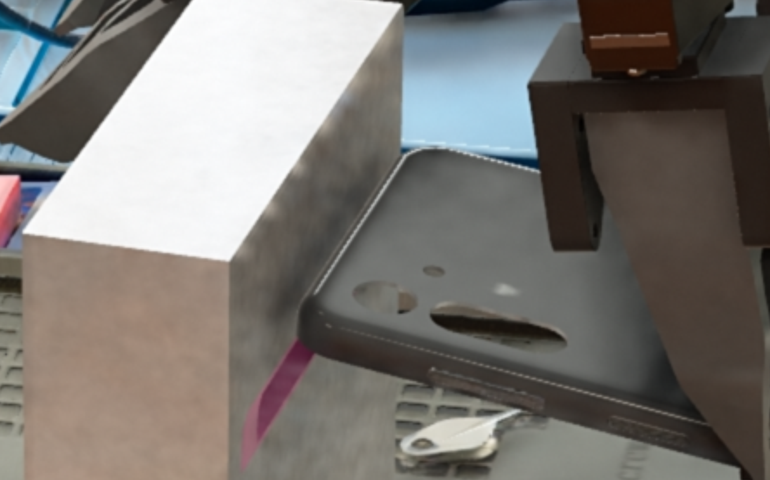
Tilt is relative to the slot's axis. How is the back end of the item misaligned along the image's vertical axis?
Tilted down
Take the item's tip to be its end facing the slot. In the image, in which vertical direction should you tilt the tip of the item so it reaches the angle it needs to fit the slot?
Down
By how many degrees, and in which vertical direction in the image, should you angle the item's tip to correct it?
7° down
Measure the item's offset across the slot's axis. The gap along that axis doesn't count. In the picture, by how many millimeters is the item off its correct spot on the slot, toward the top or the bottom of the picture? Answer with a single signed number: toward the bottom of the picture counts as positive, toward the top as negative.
-16.1 mm
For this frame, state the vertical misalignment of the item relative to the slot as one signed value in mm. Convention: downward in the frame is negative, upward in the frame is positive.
+16.1 mm
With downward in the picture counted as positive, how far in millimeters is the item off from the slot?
-16.1 mm
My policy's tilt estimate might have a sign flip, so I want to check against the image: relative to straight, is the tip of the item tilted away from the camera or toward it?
The tip is tilted toward the camera.
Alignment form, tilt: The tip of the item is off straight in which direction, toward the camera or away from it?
The tip is off straight by 3° toward the camera.
